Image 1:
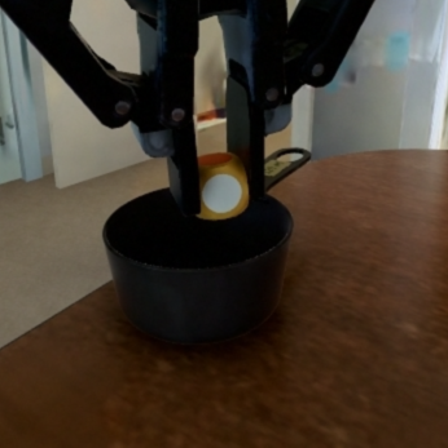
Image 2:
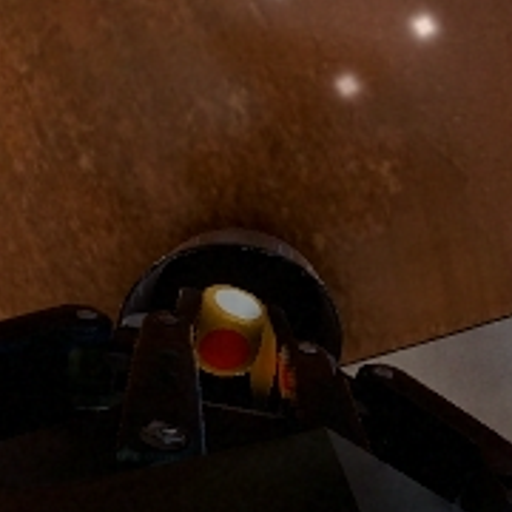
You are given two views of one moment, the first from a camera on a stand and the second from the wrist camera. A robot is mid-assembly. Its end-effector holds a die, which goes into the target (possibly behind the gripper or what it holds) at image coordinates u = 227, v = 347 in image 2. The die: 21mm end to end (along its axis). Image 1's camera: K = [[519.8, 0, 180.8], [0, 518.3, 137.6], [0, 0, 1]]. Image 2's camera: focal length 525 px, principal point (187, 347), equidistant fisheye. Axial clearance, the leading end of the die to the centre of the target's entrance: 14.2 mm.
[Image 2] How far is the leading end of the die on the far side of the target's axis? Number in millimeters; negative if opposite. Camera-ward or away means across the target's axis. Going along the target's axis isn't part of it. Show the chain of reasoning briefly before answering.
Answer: Image 2: leading end at (227, 312), target at (227, 347)
Image 1: leading end at (219, 210), target at (197, 221)
Let g be the gap along the axis, d the offset away from image 2's camera, and s the offset to the right in image 2
s ≈ -2.9 mm
In image 2 it looks -11.2 mm out along the axis: 0.49 g + 0.87 d + 0.01 s = -11.2
In image 1 it looks 4.2 mm out along the axis: 0.89 g + 0.43 d - 0.14 s = 4.2
Solving: g = 14.4 mm, d = -20.9 mm
=> -20.9

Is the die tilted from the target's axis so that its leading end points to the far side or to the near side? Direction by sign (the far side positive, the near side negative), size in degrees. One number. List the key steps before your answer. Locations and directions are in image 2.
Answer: Leading end at (227, 312)
20 mm back along its center line: (224, 346)
If it were straight, that would be at (220, 340)
The difference has a component of 5.2 px to the far side
At about 2.95 px/mm, that's 5.2 / 2.95 = 1.8 mm
Its tail end leans asin(1.8 / 20) = 5° that way, so its leading end points to the near side
=> -5

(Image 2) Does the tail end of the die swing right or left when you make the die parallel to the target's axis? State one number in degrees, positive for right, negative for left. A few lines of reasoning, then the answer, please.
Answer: Leading end at (227, 312)
20 mm back along its center line: (224, 346)
If it were straight, that would be at (220, 340)
The difference has a component of 5.8 px right
At about 3.36 px/mm, that's 5.8 / 3.36 = 1.7 mm
Its tail end leans asin(1.7 / 20) = 5° that way, so its leading end points left
=> -5
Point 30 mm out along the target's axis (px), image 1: (195, 157)
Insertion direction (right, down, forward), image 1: [0.03, 0.95, 0.30]
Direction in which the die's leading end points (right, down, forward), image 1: [0.14, 0.96, 0.24]
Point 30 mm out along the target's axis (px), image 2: (217, 391)
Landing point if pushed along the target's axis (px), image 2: (231, 296)
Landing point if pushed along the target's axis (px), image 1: (220, 241)
